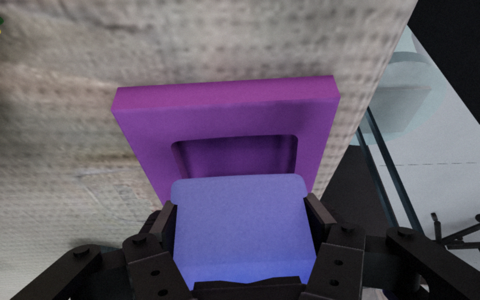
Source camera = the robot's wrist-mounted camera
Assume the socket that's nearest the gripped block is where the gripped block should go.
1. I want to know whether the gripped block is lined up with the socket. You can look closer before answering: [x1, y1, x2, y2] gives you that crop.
[100, 40, 360, 300]
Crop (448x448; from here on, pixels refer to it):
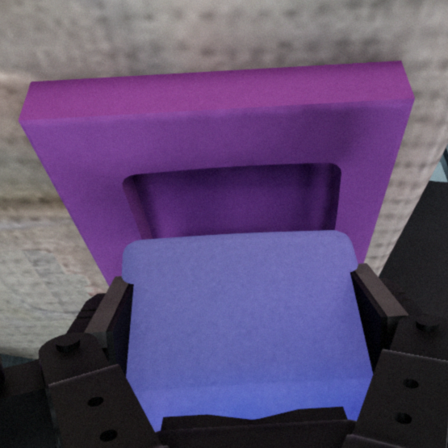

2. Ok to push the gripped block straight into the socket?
No. Shift the gripped block 5.0 mm nearer to the camera. Then slide it straight in.
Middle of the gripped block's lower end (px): [239, 283]
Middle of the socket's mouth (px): [237, 229]
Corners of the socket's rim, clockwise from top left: [117, 173], [348, 160], [326, 270], [157, 279]
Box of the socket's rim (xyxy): [117, 160, 348, 279]
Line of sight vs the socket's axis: 57°
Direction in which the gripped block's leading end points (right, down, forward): [-0.05, -0.79, 0.61]
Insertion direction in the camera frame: [-0.04, -0.79, 0.61]
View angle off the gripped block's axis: 63°

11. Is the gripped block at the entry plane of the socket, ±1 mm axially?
No
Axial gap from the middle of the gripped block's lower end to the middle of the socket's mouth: 19.6 mm
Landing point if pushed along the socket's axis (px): [238, 236]
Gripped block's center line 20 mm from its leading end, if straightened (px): [242, 337]
